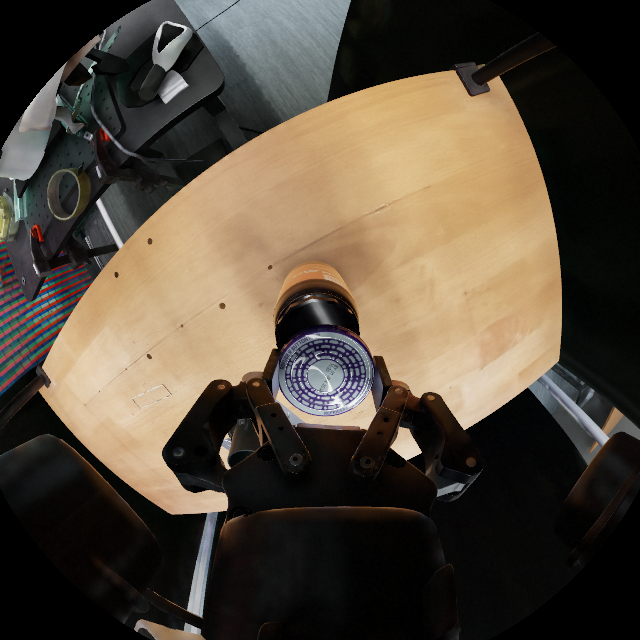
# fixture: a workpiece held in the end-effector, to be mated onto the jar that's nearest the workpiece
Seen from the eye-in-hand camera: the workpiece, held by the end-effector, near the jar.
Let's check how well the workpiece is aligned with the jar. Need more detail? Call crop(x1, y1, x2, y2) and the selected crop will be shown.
crop(190, 270, 390, 470)
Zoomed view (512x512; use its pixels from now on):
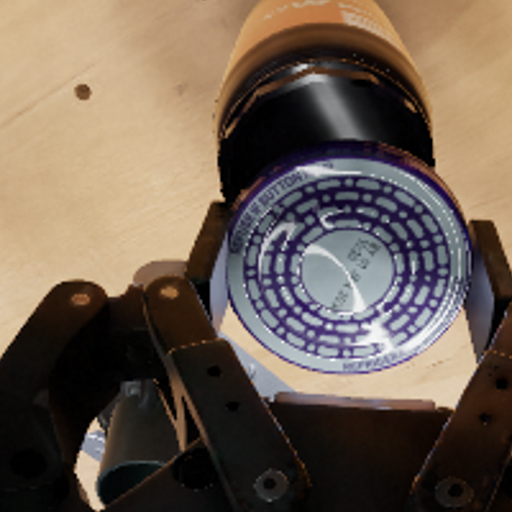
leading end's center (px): (346,258)
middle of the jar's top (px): (327,177)
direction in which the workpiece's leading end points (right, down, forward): [0.01, -0.24, 0.97]
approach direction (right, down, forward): [-0.05, -0.38, 0.92]
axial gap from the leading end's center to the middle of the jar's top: 12.3 mm
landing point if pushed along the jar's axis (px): (343,234)
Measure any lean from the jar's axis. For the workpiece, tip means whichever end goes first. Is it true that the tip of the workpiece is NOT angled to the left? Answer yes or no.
yes
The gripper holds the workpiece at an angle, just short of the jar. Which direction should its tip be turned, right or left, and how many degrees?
Left, 2 degrees
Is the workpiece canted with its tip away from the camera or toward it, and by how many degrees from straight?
Tip away from the camera, 9°
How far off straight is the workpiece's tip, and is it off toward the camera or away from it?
9°, away from the camera
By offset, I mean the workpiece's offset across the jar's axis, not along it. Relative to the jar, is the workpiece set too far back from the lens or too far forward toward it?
Too far back from the lens, 18.7 mm.
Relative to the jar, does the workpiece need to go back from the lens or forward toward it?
Forward toward the lens, 18.7 mm.
